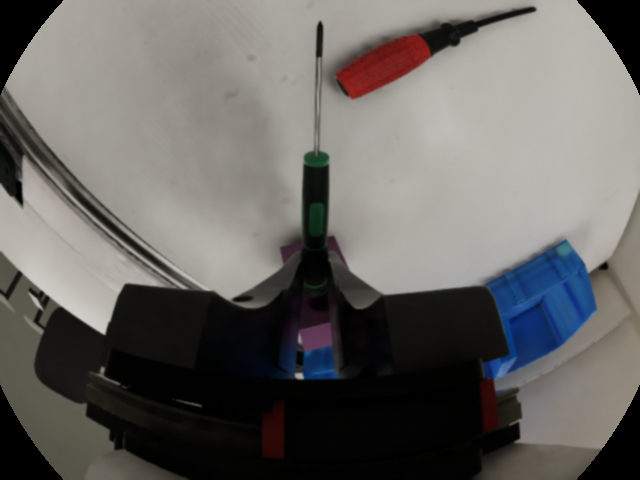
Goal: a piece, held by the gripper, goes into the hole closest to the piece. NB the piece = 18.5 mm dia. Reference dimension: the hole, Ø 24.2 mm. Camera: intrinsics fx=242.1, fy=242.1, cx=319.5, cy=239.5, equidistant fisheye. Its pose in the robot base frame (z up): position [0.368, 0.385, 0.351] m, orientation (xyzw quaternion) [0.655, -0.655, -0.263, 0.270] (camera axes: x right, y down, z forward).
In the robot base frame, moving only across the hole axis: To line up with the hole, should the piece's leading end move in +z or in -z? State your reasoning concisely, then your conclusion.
Move right ≈ 5.2 mm, along [0.04, -1.00, -0.06]
Move away from the camera ≈ -2.2 mm, along [0.00, 0.06, -1.00]
z: 5.2 × -0.06 + -2.2 × -1.0 = 1.9 mm
=> +z
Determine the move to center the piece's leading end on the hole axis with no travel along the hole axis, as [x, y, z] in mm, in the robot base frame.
[0.2, -5.3, 1.9]
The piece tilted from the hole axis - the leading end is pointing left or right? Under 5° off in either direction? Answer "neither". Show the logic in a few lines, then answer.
Leading end at (314, 286)
50 mm back along its center line: (314, 238)
If it were straight, that would be at (308, 232)
The difference has a component of 5.5 px right
At about 1.91 px/mm, that's 5.5 / 1.91 = 2.9 mm
Its back end leans asin(2.9 / 50) = 3° that way, so its leading end points left
=> neither
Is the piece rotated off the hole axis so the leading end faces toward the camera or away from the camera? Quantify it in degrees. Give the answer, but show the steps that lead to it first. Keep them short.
If it were straight, the piece would be seen about 35° from end-on
It's seen about 30° from end-on
Its back end leans 35 - 30 = 5° toward the camera, so its leading end points away from the camera
=> away, 5°
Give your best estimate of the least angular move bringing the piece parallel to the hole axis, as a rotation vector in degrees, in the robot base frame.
[0, 5, 4]
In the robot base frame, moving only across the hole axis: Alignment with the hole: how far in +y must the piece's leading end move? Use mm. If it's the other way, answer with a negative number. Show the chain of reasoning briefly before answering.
Move right ≈ 5.2 mm, along [0.04, -1.00, -0.06]
Move away from the camera ≈ -2.2 mm, along [0.00, 0.06, -1.00]
y: 5.2 × -1.0 + -2.2 × 0.06 = -5.3 mm
=> -5.3
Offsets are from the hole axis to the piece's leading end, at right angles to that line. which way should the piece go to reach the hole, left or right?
right
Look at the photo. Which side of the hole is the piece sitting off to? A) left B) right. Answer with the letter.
A
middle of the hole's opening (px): (322, 296)
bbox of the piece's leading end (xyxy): [300, 275, 327, 298]
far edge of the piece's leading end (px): (313, 275)
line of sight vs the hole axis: 32°
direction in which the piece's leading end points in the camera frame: [-0.03, 0.65, 0.76]
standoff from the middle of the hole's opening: 9.6 mm
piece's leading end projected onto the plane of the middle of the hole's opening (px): (314, 294)
